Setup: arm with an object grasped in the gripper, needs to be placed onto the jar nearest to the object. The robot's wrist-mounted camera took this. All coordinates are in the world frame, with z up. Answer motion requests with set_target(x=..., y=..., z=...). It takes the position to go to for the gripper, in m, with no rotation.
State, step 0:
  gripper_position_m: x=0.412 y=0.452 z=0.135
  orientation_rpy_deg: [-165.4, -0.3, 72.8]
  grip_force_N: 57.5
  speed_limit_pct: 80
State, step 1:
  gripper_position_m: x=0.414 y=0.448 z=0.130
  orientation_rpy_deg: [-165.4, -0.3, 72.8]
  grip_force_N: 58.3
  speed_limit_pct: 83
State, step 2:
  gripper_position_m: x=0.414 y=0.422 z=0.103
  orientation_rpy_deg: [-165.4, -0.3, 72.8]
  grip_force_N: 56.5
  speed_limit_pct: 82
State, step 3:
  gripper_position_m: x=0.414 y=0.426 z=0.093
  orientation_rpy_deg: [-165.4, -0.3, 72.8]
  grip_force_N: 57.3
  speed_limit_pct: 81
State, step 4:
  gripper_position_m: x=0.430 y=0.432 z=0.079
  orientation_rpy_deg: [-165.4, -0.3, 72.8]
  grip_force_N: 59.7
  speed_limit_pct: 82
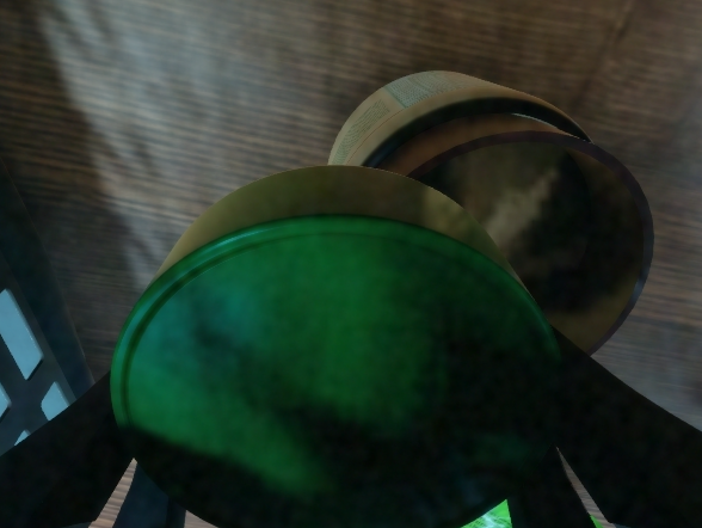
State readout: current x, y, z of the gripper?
x=0.430 y=0.432 z=0.079

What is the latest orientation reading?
[-165.4, -0.3, 72.8]

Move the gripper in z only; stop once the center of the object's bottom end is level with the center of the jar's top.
set_target(x=0.430, y=0.432, z=0.066)

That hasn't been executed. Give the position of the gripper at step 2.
x=0.414 y=0.422 z=0.103
